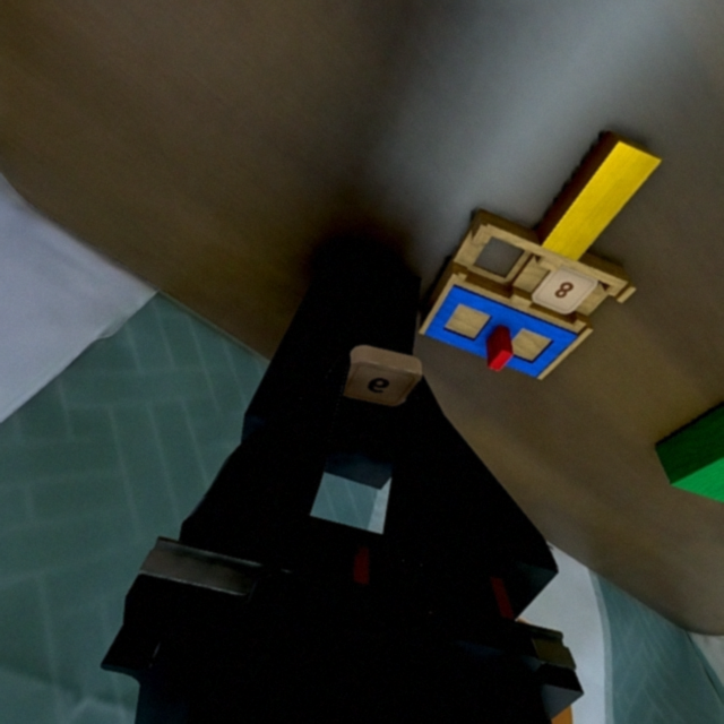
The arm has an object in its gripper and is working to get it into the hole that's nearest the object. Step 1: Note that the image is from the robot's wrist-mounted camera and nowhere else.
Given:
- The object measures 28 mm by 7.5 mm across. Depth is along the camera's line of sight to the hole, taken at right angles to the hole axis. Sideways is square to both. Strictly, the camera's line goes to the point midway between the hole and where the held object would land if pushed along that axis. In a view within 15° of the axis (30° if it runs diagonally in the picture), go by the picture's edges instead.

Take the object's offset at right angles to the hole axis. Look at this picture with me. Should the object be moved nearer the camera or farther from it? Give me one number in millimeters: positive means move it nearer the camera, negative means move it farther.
+1.9 mm
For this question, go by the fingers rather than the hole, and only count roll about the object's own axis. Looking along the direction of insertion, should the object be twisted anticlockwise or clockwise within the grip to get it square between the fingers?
clockwise
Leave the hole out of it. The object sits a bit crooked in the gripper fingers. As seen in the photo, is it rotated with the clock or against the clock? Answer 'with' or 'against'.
against
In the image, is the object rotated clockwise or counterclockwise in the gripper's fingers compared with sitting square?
counterclockwise
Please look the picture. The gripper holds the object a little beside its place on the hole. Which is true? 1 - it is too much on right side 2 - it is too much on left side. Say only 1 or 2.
1
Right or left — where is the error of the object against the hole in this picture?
Right
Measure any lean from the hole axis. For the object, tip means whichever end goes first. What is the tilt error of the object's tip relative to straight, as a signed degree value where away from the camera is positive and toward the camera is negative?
+8°
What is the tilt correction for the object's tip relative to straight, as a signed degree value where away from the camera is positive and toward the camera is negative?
-8°
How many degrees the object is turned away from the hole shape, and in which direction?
8° counterclockwise
